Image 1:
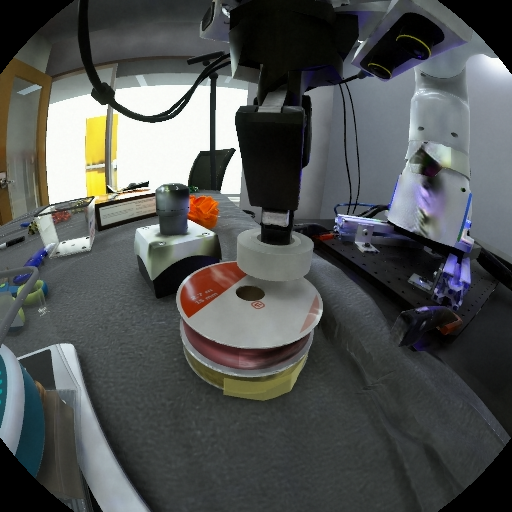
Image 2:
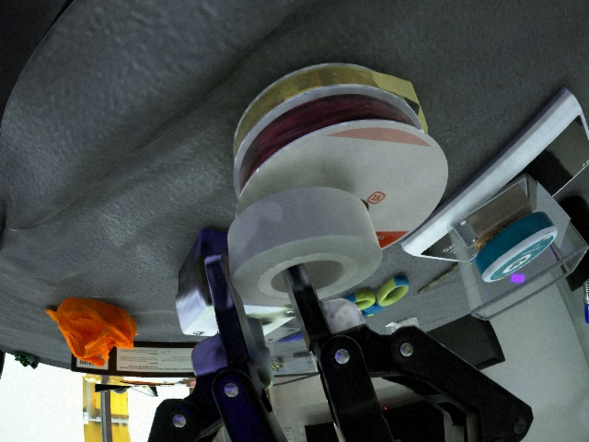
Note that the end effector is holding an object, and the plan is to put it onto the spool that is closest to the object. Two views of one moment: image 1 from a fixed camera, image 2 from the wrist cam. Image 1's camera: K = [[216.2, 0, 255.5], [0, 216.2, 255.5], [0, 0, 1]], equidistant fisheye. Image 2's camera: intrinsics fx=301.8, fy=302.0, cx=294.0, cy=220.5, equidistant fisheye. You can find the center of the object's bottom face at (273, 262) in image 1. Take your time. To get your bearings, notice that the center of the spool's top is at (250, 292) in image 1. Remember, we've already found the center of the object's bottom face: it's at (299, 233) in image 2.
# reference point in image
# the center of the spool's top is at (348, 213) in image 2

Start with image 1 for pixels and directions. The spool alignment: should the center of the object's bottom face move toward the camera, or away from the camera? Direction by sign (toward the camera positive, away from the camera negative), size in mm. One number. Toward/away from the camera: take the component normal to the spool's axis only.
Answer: 23
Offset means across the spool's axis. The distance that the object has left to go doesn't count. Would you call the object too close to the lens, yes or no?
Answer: No
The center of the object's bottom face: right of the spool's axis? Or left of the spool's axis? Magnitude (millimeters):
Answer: Right, 14 mm
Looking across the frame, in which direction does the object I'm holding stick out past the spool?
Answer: To the right.
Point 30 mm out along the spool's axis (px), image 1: (253, 251)
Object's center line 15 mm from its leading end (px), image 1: (275, 243)
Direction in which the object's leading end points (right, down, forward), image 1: [-0.05, 0.91, 0.41]
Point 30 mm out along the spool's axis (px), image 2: (368, 273)
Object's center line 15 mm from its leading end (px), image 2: (306, 268)
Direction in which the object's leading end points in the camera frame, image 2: [-0.17, -0.82, 0.55]
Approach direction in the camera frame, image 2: [-0.17, -0.80, 0.57]
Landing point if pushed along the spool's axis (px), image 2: (293, 207)
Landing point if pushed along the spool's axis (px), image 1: (271, 277)
